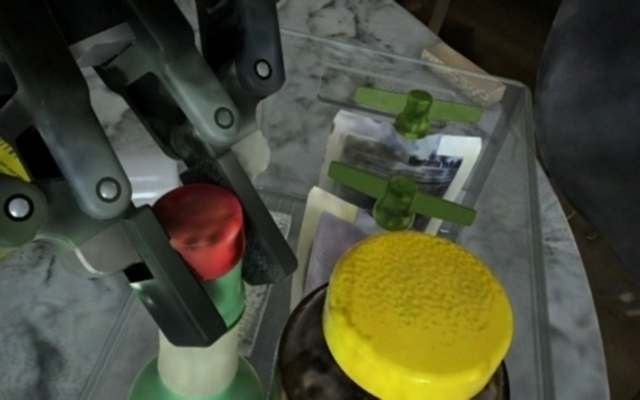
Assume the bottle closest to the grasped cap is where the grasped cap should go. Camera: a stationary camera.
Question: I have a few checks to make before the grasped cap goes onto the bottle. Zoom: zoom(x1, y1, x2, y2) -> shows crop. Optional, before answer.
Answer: zoom(110, 170, 280, 340)
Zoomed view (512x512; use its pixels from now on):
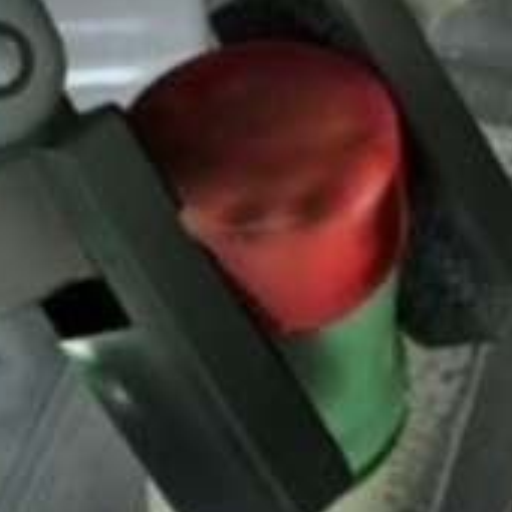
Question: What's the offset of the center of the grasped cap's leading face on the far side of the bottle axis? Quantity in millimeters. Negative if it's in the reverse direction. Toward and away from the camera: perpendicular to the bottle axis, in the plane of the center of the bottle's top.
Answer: -3
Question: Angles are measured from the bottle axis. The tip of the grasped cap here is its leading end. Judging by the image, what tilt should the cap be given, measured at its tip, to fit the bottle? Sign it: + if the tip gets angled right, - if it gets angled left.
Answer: -8°
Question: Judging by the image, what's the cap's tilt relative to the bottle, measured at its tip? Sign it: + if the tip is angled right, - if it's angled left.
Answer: 8°
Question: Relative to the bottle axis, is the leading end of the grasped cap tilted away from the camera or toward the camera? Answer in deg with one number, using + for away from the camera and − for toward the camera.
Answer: -7
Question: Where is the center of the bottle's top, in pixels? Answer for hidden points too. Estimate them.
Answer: (276, 235)
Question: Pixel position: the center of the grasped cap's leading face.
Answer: (273, 237)
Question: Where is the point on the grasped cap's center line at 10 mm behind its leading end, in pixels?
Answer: (258, 149)
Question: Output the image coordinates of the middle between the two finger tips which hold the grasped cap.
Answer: (380, 414)
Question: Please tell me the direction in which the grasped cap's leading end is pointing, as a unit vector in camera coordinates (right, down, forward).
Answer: [0.01, 0.78, 0.63]
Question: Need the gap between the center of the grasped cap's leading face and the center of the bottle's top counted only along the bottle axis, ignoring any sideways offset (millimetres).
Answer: 3 mm
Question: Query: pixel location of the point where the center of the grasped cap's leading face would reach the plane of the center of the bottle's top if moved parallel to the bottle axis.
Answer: (272, 258)
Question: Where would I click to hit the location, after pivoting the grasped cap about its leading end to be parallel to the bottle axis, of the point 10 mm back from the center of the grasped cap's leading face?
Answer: (274, 159)
